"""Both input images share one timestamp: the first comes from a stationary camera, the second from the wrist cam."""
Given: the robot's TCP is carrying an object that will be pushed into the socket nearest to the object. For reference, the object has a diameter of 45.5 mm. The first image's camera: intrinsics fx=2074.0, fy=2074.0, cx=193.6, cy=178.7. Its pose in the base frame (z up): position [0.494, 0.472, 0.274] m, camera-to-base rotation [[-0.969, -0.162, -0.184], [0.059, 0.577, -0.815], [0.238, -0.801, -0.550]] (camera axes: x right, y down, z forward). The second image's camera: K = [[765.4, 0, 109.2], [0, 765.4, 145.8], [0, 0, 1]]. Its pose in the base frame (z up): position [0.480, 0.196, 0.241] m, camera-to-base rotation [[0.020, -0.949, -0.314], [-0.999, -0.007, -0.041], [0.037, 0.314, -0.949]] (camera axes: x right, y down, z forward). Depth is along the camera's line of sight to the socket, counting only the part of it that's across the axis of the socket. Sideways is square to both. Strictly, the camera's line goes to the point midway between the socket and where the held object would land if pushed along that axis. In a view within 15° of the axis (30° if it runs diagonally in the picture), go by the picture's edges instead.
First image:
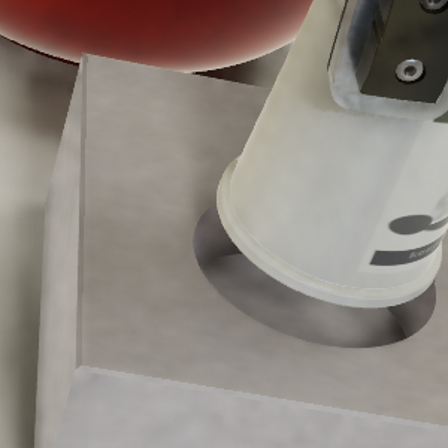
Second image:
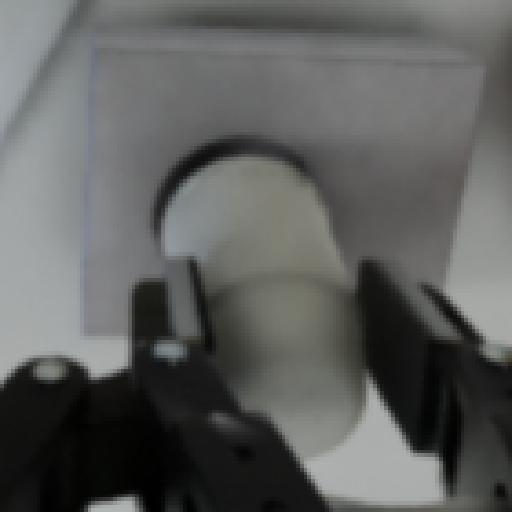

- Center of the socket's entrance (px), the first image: [315, 265]
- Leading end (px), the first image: [327, 228]
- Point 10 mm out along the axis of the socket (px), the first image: [329, 225]
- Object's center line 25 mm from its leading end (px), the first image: [371, 129]
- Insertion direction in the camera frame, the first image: [-0.24, 0.80, 0.55]
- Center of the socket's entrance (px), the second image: [238, 219]
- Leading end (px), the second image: [244, 232]
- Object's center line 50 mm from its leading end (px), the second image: [279, 342]
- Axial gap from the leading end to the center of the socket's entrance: 9 mm
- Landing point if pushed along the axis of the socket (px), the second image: [237, 218]
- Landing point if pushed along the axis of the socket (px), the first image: [314, 266]
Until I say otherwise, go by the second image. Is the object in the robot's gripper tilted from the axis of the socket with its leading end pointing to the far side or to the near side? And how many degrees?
Near side, 1 degree
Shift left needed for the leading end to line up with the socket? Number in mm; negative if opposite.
0
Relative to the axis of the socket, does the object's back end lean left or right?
Left
